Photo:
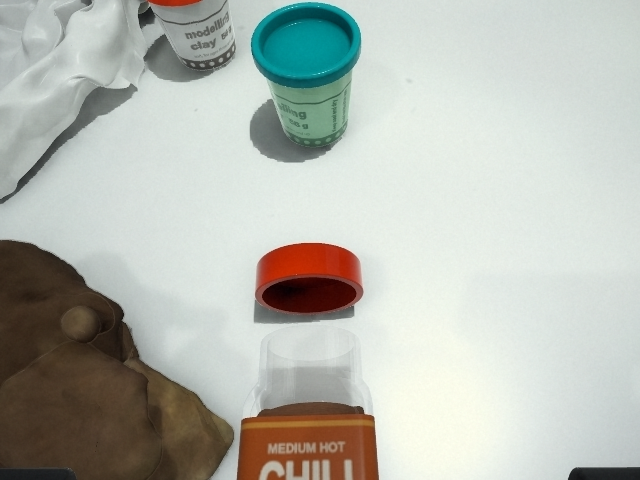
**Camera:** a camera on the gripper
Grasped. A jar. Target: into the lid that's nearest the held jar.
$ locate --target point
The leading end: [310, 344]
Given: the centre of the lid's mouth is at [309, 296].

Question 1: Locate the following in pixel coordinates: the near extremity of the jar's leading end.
[310, 324]

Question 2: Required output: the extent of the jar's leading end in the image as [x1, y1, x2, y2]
[260, 324, 360, 361]

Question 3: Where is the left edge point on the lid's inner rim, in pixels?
[261, 297]

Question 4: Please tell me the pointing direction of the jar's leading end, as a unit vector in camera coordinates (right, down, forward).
[-0.01, -0.83, 0.56]

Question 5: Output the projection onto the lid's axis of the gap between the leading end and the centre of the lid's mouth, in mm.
20.7 mm

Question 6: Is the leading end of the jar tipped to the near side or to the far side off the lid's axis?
Far side

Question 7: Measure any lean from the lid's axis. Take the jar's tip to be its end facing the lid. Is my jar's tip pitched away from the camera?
Yes.
